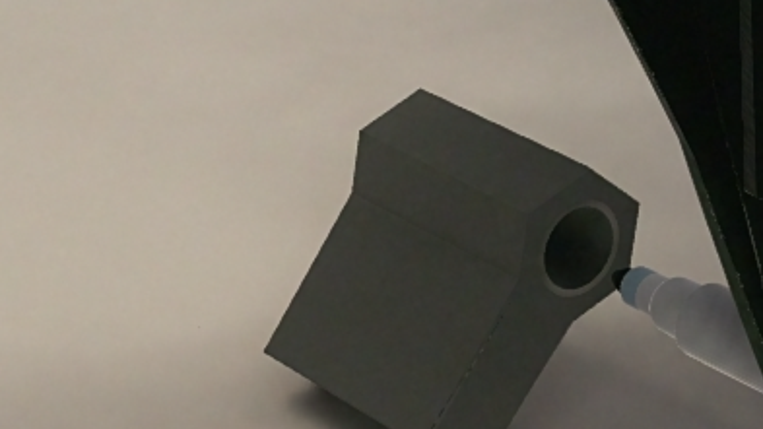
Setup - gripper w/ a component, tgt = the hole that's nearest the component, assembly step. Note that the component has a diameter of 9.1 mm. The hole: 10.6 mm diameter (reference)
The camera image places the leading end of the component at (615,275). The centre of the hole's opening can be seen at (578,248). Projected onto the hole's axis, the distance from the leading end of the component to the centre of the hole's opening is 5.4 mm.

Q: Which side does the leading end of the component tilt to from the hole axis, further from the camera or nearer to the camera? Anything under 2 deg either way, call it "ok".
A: ok
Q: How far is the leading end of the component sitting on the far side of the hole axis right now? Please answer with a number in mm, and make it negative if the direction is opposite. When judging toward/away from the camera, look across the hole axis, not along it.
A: 2.3
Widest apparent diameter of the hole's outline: 88 px
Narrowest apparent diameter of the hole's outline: 63 px
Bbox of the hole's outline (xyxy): [544, 206, 613, 289]
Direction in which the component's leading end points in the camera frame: [-0.55, -0.32, 0.78]
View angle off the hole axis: 44 deg
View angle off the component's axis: 45 deg
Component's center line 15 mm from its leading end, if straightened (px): (696,316)
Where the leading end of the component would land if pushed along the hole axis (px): (587,261)
